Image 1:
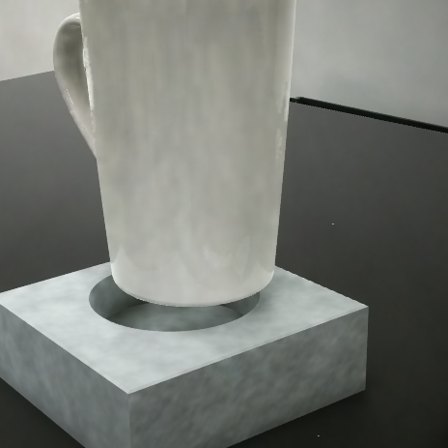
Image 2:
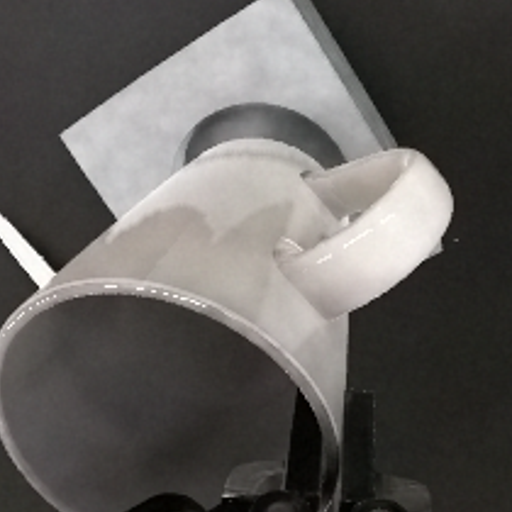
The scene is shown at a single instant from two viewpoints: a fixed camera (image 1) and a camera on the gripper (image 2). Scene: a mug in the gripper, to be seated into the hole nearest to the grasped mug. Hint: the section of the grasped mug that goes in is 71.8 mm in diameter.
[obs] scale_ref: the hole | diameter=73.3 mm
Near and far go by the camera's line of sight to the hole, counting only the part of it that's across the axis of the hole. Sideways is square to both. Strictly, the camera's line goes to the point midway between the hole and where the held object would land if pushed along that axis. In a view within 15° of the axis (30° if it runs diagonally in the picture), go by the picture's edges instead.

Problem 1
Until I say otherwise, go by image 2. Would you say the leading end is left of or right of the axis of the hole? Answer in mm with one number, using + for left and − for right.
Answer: -4.8
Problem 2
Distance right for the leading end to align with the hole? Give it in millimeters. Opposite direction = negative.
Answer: -4.8
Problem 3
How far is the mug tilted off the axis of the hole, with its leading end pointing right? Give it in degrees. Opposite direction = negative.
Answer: +1
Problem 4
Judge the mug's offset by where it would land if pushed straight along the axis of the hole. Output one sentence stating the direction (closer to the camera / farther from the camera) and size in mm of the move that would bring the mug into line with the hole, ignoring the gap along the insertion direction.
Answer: Move it 7.0 mm closer to the camera.
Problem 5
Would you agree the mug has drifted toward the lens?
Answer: No
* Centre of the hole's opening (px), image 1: (173, 294)
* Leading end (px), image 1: (192, 273)
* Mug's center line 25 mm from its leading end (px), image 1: (191, 219)
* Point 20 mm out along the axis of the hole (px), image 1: (172, 250)
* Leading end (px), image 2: (259, 223)
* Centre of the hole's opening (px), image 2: (259, 194)
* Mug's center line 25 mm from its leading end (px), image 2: (245, 251)
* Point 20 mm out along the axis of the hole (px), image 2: (249, 214)
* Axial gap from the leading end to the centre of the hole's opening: 8.5 mm
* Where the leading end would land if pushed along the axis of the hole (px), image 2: (263, 214)
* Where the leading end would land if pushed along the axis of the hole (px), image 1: (193, 292)
